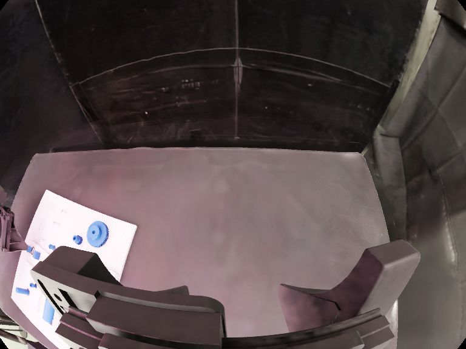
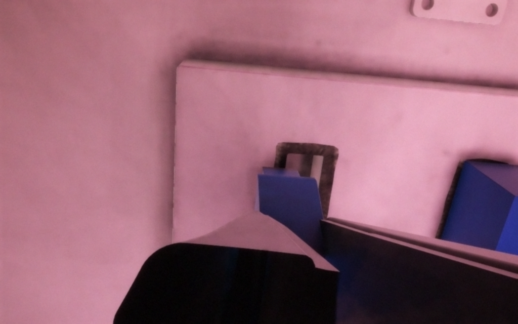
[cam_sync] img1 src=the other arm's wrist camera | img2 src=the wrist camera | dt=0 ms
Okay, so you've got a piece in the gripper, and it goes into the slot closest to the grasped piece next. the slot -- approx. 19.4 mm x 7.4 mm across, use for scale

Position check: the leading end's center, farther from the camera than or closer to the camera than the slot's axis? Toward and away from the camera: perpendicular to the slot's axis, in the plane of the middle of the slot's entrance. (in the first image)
Farther
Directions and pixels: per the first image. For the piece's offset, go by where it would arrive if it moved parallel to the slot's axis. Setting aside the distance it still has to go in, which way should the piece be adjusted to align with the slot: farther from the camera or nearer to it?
Nearer
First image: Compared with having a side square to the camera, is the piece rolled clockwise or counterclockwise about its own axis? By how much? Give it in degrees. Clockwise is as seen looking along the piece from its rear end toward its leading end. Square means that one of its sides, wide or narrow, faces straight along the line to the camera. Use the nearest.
Hard to tell from this view: somewhere between 22 degrees clockwise and 48 degrees counterclockwise. A closer look or another angle would help.
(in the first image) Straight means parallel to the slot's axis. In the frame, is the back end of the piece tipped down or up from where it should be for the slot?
up
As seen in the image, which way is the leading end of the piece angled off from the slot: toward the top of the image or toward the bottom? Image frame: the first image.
bottom
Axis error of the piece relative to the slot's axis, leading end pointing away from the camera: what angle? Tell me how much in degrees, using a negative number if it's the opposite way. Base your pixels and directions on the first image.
1
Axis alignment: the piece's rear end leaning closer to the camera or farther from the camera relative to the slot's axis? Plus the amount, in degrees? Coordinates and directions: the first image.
1 degree closer
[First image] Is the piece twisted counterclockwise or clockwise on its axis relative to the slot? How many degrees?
0 degrees
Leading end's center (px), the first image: (31, 250)
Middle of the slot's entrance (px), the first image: (32, 250)
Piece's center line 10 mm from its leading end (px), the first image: (28, 248)
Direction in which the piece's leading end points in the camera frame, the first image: [-0.02, 0.64, 0.77]
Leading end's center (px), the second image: (275, 214)
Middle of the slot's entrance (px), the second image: (299, 199)
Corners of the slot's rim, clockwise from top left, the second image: (286, 152), (325, 155), (310, 242), (275, 240)
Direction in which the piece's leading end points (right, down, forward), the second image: [-0.05, -0.24, 0.97]
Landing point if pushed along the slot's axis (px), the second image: (273, 206)
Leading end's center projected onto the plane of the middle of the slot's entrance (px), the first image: (31, 250)
